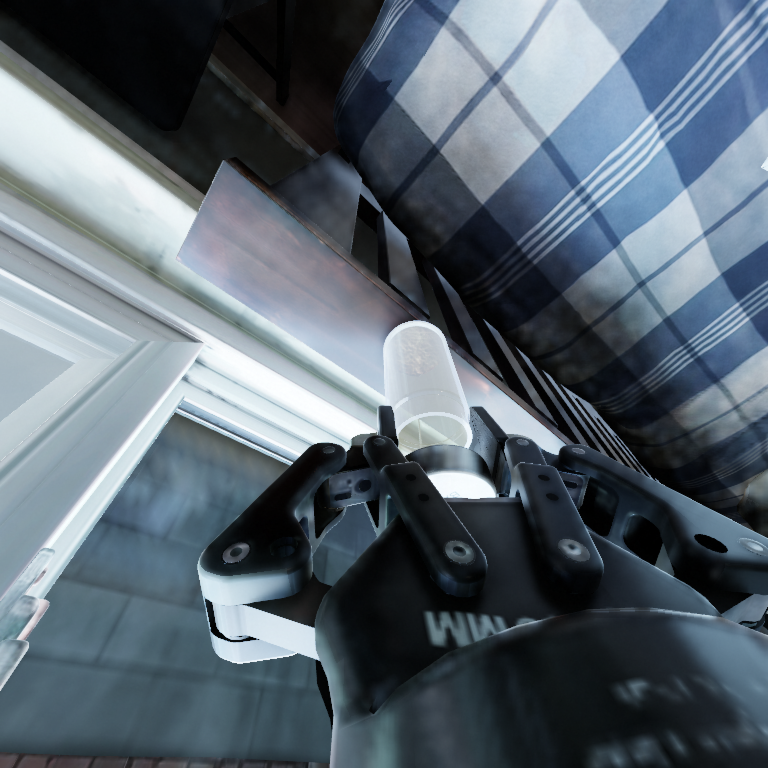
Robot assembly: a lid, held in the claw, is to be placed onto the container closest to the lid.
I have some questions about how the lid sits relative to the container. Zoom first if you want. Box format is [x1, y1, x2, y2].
[330, 380, 500, 550]
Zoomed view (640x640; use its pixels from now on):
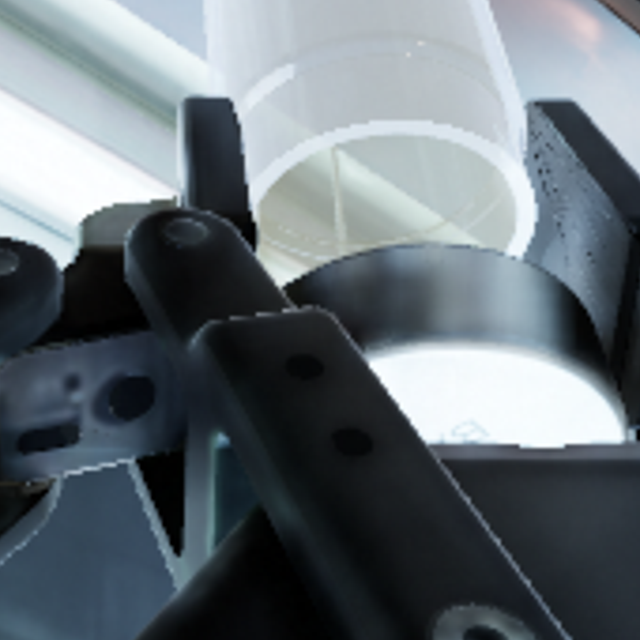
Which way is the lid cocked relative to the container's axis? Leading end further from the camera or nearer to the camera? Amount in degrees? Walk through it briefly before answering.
Leading end at (408, 370)
10 mm back along its center line: (422, 444)
If it were straight, that would be at (422, 445)
The difference has a component of 1.1 px nearer to the camera
At about 5.14 px/mm, that's 1.1 / 5.14 = 0.2 mm
Its rear end leans asin(0.2 / 10) = 1° that way, so its leading end points further from the camera
So: further, 1 degree
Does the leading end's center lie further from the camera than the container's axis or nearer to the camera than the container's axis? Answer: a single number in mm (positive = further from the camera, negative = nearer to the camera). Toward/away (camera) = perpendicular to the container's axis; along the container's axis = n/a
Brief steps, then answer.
Leading end at (408, 370), container at (384, 231)
Gap along the axis ≈ 17.5 mm
Pushed straight on, it lands at (386, 256)
Its miss has a component of 25.2 px further from the camera
Scale that way ≈ 5.25 px/mm
Offset = 25.2 / 5.25 = 4.8 mm
So: 4.8
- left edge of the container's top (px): (234, 256)
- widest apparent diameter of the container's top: 304 px
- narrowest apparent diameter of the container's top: 204 px
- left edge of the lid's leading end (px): (225, 398)
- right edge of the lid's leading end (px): (596, 340)
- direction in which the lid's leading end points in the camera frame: [-0.03, -0.59, 0.80]
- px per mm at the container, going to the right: 7.9
